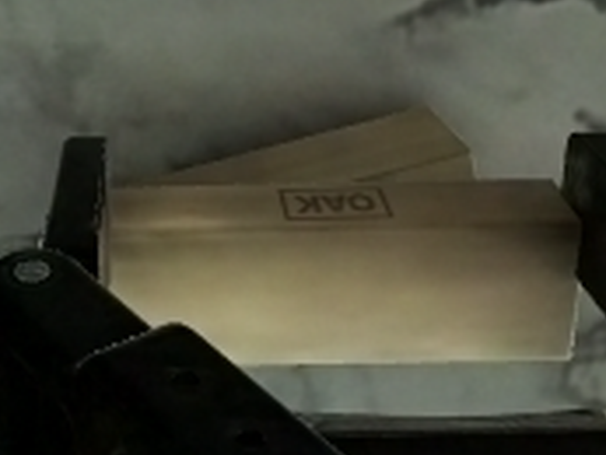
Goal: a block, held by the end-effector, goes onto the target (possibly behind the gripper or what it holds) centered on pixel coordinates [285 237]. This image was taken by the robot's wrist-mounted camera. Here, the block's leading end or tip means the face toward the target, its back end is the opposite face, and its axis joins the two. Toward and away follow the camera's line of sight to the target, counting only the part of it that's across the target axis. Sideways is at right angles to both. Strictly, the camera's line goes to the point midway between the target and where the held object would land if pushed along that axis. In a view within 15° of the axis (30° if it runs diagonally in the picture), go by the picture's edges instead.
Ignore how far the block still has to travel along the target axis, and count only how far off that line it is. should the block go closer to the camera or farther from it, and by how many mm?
farther from the camera, 3.6 mm
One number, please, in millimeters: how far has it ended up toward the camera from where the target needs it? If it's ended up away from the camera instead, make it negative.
+3.6 mm
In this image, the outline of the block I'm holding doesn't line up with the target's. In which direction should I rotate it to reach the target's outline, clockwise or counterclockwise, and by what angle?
Counterclockwise, 13°.
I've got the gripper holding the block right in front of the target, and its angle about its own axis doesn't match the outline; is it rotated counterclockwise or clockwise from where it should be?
It's rotated 13° clockwise from where it should be.
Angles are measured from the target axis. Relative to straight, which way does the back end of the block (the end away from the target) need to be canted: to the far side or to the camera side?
Camera side
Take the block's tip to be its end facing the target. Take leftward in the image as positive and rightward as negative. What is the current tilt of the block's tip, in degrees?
-5°
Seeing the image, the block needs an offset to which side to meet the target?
The left
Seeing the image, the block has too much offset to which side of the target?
The right
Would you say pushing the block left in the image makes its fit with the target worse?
No
